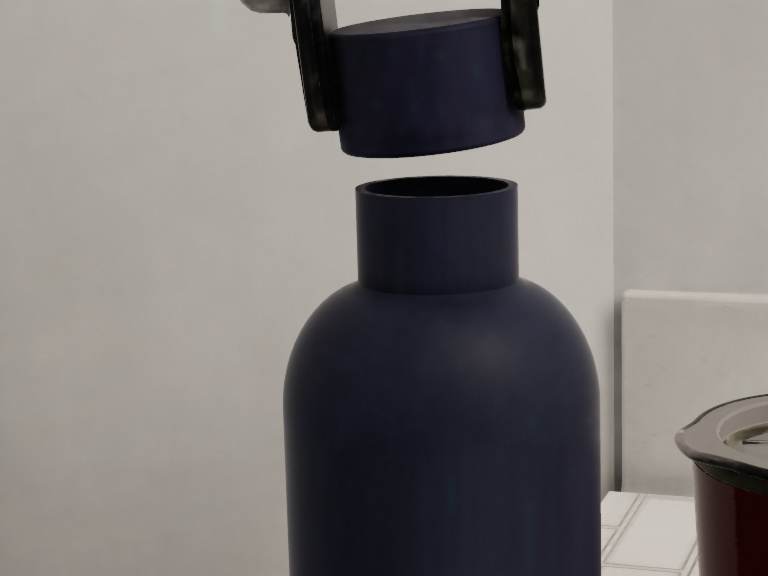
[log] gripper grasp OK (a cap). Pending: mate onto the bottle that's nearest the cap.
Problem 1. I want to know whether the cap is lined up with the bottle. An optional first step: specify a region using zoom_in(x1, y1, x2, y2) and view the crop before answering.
zoom_in(300, 0, 650, 350)
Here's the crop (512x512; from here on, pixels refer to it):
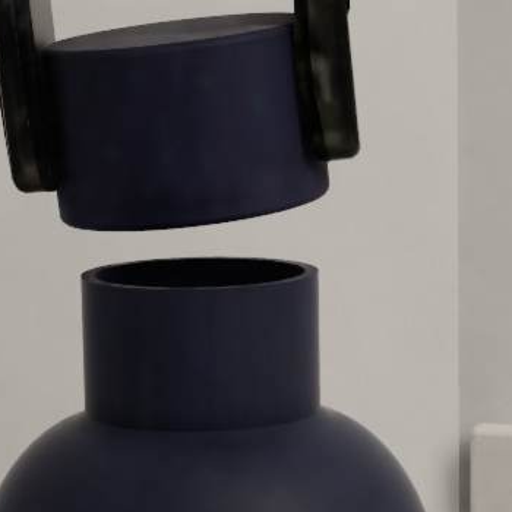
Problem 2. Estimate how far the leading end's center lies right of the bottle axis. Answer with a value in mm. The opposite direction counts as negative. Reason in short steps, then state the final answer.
Leading end at [195, 206], bottle at [199, 272]
Gap along the axis ≈ 9.0 mm
Pushed straight on, it lands at [196, 263]
Its miss has a component of 2.7 px left
Scale that way ≈ 6.46 px/mm
Offset = 2.7 / 6.46 = 0.4 mm
Final answer: -0.4
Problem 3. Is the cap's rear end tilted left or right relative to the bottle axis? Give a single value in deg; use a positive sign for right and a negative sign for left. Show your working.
Leading end at [195, 206]
20 mm back along its center line: [180, 79]
If it were straight, that would be at [192, 77]
The difference has a component of 11.9 px left
At about 6.47 px/mm, that's 11.9 / 6.47 = 1.8 mm
Its rear end leans asin(1.8 / 20) = 5° that way, so its leading end points right
Final answer: -5
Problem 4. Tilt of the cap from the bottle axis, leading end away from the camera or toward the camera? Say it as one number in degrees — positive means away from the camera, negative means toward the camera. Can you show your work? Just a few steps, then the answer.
If it were straight, the cap would be seen about 84° from end-on
It's seen about 81° from end-on
Its rear end leans 84 - 81 = 3° toward the camera, so its leading end points away from the camera
Final answer: 3
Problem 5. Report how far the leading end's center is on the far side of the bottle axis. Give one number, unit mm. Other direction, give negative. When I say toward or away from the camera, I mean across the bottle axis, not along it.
10.3
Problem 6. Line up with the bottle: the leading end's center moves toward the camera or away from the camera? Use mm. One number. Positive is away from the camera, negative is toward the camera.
-10.3
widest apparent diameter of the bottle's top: 240 px
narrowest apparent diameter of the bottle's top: 32 px
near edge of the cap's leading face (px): [196, 227]
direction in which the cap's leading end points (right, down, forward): [0.12, 0.97, 0.22]
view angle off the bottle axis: 82 deg
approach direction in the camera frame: [0.03, 0.98, 0.19]
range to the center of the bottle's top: 41.0 cm
